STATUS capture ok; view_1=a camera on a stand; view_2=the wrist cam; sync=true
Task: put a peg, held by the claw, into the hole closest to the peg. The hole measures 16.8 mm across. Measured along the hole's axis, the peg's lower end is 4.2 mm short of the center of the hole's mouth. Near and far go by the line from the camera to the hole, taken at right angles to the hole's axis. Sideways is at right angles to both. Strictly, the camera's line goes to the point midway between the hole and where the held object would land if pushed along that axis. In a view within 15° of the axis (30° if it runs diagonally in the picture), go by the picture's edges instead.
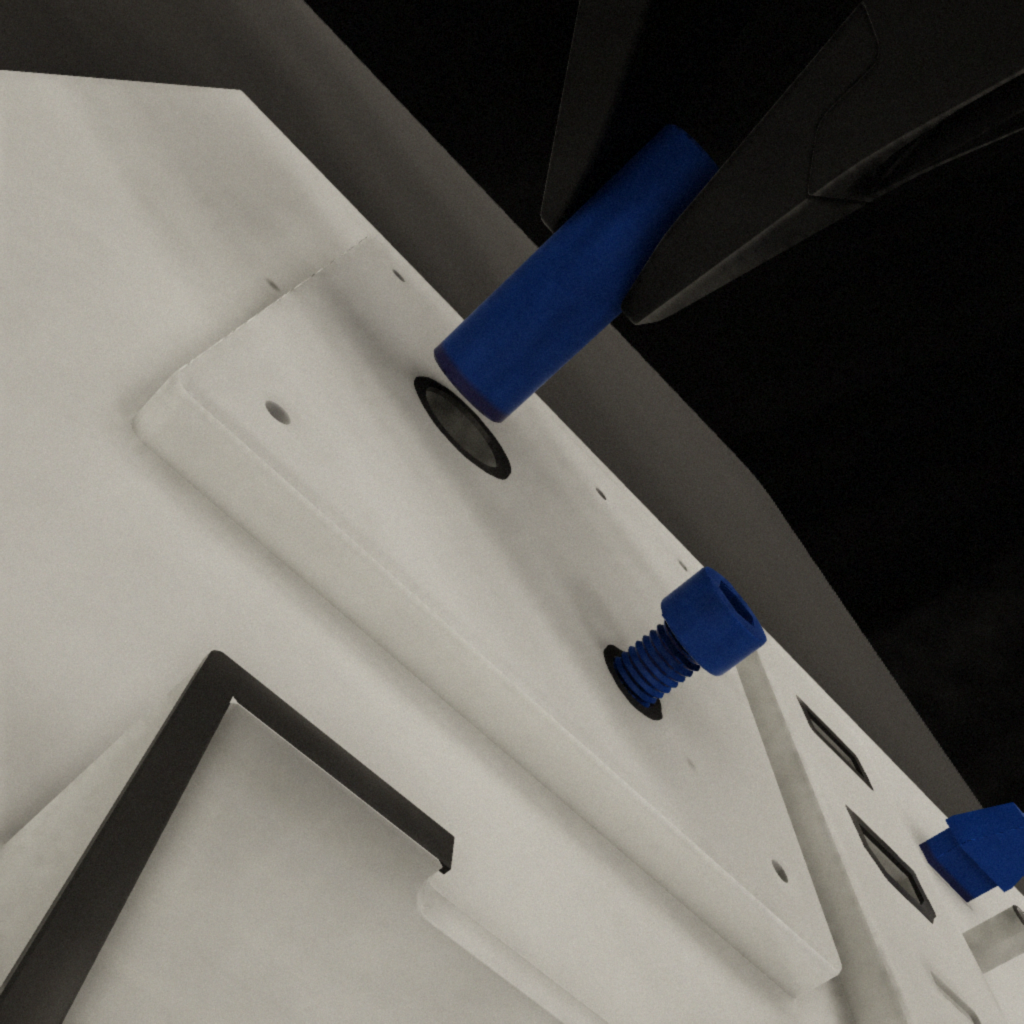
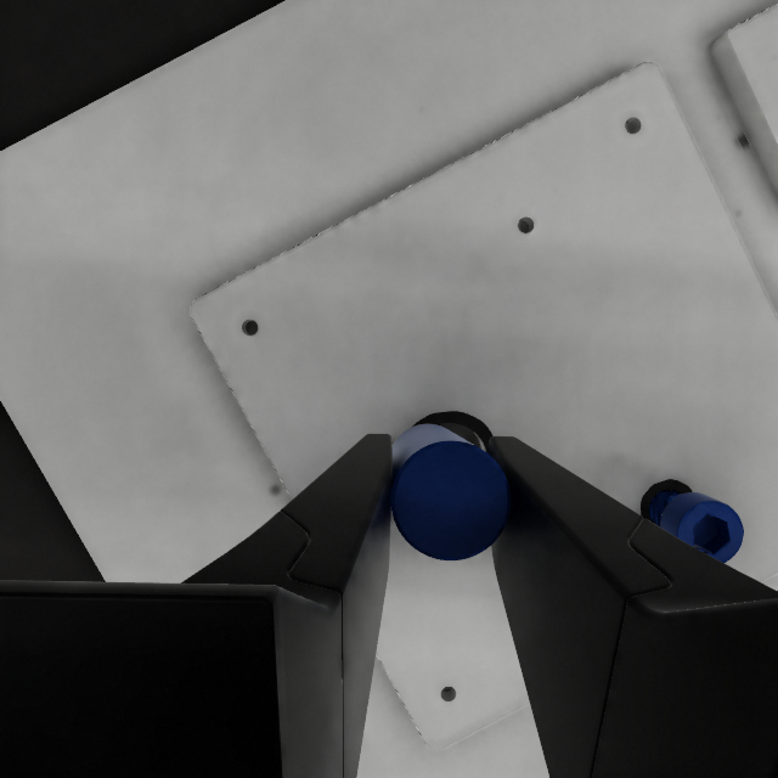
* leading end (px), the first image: [466, 387]
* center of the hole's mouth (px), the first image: [463, 427]
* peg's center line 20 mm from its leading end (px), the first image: [557, 302]
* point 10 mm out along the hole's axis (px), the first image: [507, 386]
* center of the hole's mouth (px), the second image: [448, 462]
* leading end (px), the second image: [427, 462]
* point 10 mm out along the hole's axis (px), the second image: [454, 471]
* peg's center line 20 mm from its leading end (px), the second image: [434, 473]
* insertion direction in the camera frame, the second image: [-0.03, -0.07, 1.00]
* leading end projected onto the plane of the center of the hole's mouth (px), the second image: [425, 459]
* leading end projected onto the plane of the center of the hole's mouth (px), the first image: [448, 404]
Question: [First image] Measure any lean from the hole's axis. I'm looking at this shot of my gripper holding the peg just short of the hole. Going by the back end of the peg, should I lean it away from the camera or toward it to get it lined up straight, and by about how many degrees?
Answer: Toward the camera, 5°
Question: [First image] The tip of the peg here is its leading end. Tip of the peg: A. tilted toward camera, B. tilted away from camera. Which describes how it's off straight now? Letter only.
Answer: A
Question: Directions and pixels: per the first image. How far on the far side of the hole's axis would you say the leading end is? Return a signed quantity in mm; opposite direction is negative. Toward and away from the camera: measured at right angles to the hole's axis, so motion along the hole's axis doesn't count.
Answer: +2.3
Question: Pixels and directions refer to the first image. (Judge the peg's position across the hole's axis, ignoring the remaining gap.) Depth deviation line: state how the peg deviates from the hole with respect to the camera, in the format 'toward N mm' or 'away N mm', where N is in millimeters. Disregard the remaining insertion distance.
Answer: away 2.3 mm
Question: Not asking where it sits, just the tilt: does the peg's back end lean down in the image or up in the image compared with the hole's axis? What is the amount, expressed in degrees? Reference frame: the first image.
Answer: 0°
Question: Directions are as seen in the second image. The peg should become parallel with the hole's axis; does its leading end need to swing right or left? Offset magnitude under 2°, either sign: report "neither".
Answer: neither
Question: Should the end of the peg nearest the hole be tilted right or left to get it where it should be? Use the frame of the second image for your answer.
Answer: left
